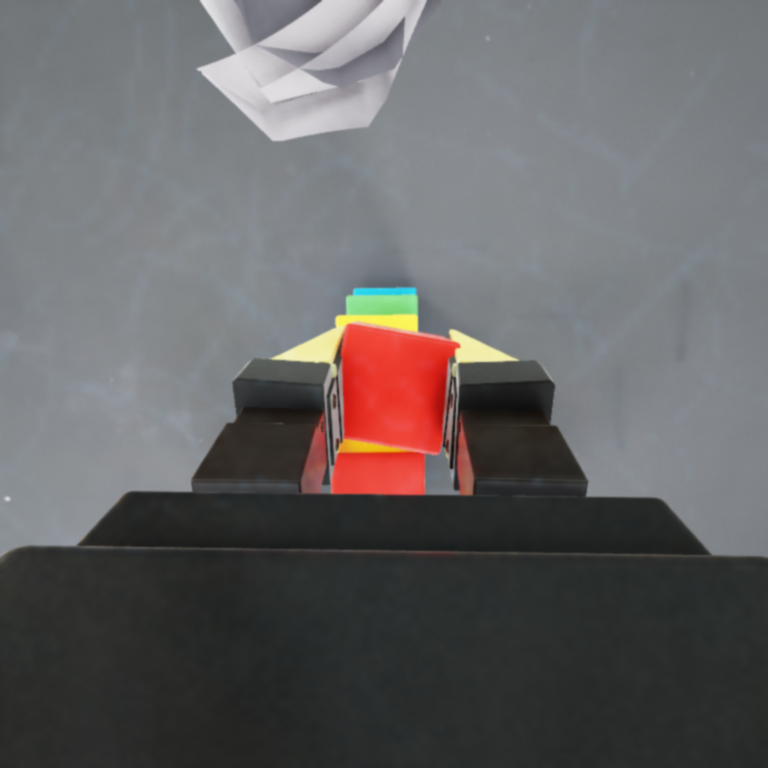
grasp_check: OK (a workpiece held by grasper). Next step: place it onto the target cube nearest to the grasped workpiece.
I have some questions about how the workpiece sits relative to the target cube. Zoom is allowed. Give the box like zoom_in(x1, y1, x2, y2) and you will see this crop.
zoom_in(270, 290, 460, 480)
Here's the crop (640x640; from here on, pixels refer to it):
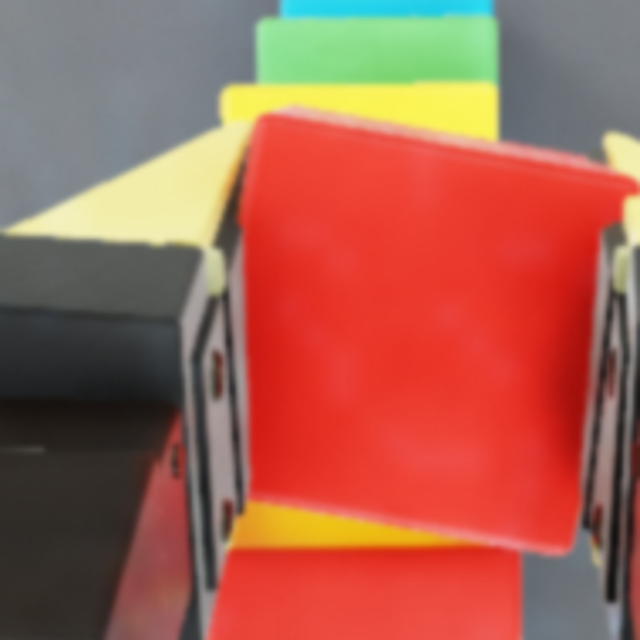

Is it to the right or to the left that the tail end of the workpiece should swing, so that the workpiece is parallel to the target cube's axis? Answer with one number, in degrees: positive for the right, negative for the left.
-1

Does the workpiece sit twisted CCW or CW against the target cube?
It sits twisted 11° CW.

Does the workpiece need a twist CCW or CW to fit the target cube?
It needs an 11° twist CCW.

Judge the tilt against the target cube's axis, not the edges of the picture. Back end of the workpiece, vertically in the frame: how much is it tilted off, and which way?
2°, down

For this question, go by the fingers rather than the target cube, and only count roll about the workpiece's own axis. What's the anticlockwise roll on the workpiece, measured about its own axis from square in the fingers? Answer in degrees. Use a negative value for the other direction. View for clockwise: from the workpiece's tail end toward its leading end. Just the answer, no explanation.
-10

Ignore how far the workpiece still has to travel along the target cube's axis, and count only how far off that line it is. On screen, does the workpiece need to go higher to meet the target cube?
Yes

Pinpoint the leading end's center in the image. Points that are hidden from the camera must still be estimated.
[416, 290]

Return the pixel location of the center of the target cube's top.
[360, 223]

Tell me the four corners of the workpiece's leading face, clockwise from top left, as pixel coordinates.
[285, 102], [606, 160], [545, 474], [231, 418]

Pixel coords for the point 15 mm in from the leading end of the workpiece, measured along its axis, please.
[416, 312]

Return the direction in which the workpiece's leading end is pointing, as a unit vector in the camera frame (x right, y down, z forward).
[0.02, -0.14, 0.99]

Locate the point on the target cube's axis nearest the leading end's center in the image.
[345, 239]

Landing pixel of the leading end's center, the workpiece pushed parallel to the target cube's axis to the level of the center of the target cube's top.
[420, 266]

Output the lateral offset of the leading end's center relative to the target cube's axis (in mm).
8.1

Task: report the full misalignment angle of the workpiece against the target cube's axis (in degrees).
2
